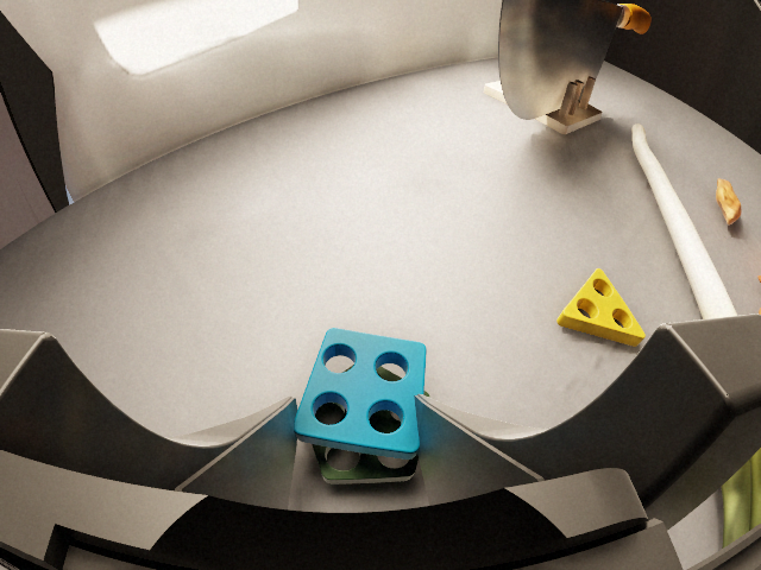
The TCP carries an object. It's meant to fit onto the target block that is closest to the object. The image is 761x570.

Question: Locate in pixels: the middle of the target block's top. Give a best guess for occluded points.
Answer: [366, 420]
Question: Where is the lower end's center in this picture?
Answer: [364, 395]
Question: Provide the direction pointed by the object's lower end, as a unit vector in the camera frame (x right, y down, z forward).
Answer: [-0.05, 0.66, 0.75]
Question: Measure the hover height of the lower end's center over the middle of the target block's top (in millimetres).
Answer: 5.6 mm
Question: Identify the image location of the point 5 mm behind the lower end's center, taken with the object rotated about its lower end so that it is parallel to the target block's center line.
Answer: [365, 389]
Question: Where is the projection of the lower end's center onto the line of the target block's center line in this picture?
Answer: [367, 415]
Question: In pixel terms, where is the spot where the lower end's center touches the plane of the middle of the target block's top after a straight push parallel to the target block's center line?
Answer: [364, 401]
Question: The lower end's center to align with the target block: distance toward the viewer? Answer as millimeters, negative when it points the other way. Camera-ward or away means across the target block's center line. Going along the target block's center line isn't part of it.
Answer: 7.8
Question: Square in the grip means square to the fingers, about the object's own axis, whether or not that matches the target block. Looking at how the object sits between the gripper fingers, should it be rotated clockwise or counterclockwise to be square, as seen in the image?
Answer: Counterclockwise
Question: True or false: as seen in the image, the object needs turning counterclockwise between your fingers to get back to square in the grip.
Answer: True
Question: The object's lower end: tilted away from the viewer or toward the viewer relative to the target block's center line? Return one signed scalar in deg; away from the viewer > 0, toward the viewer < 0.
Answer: -1
